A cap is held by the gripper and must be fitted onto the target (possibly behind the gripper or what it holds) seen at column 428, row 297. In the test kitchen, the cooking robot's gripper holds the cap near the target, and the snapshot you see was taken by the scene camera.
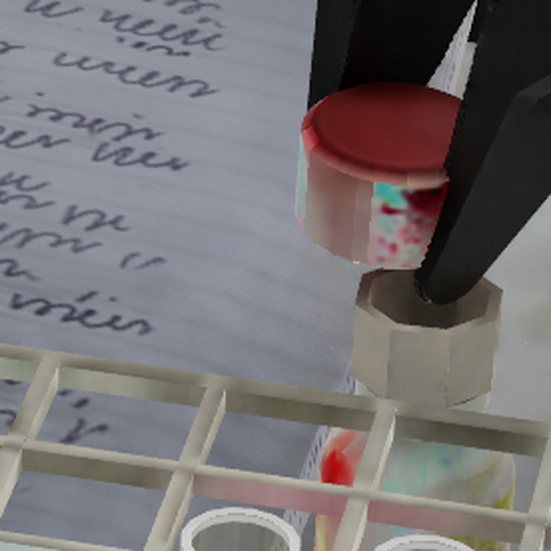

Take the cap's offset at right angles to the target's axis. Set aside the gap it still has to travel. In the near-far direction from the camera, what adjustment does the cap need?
Move it nearer the camera.
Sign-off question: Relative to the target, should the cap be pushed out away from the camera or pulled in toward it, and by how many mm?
In toward the camera, 8.6 mm
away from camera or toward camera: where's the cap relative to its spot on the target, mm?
away from camera, 8.6 mm
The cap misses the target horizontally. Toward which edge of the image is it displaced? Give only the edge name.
left
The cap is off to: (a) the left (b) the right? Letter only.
a
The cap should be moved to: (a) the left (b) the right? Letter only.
b
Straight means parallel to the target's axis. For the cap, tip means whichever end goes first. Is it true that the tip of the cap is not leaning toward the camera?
Yes
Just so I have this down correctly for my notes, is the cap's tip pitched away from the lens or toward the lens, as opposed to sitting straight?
Away
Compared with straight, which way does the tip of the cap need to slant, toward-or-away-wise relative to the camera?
Toward the camera
